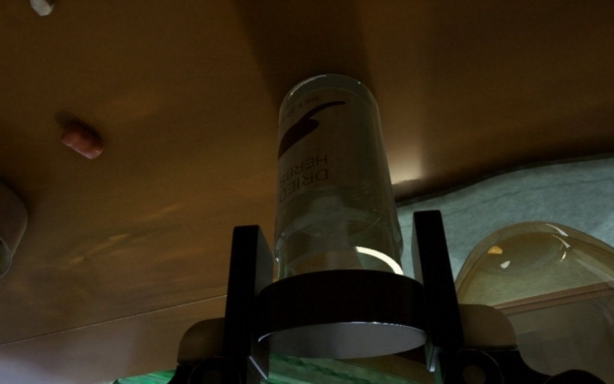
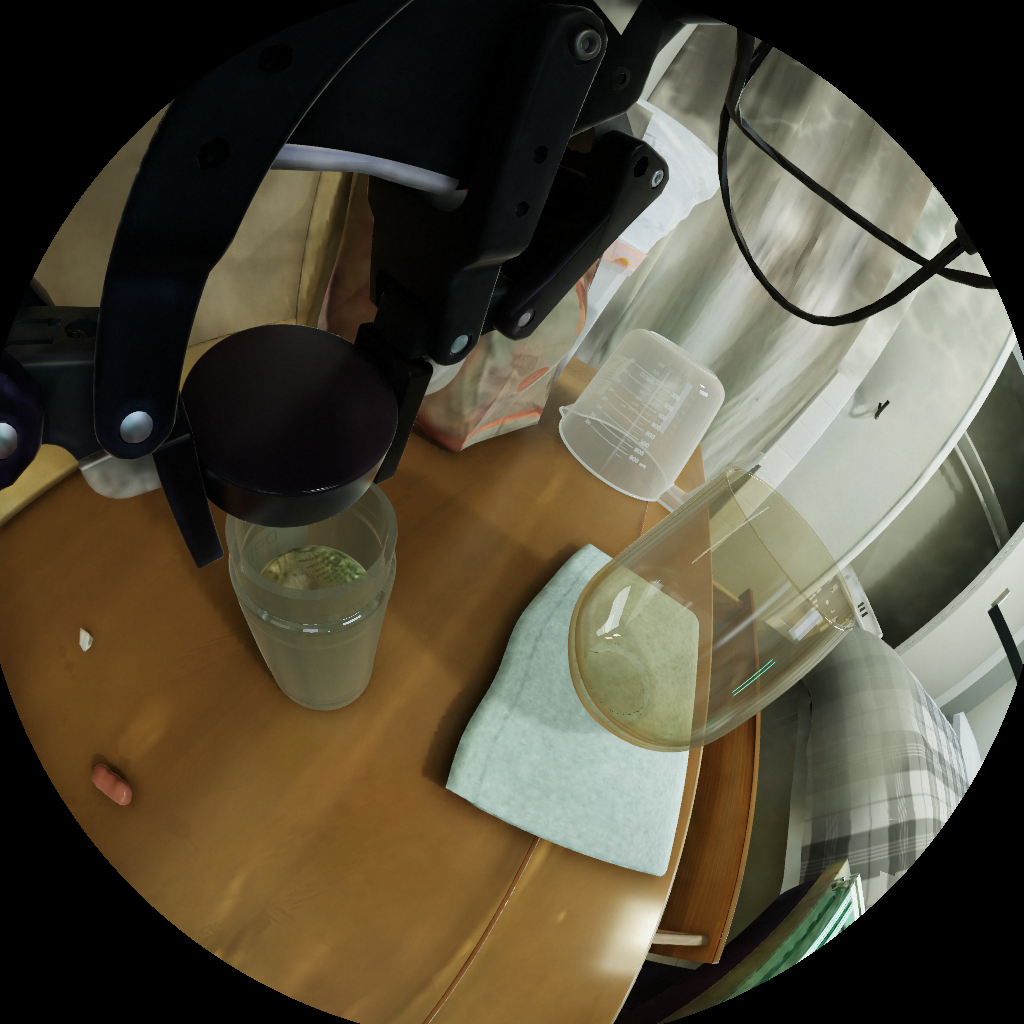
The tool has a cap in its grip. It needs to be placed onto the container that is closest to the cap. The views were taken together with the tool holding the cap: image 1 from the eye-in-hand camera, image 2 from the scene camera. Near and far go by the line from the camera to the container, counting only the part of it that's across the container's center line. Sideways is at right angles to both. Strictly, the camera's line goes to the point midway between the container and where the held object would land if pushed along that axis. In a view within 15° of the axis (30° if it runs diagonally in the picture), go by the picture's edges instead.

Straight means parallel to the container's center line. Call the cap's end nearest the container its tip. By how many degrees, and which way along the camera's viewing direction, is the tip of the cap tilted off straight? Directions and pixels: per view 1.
16° toward the camera
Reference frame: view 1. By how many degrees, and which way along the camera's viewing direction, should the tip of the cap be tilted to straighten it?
16° away from the camera
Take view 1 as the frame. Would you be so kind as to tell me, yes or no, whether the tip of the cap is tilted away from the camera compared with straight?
No
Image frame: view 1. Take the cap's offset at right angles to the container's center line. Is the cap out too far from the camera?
No
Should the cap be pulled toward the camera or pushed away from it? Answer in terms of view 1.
pushed
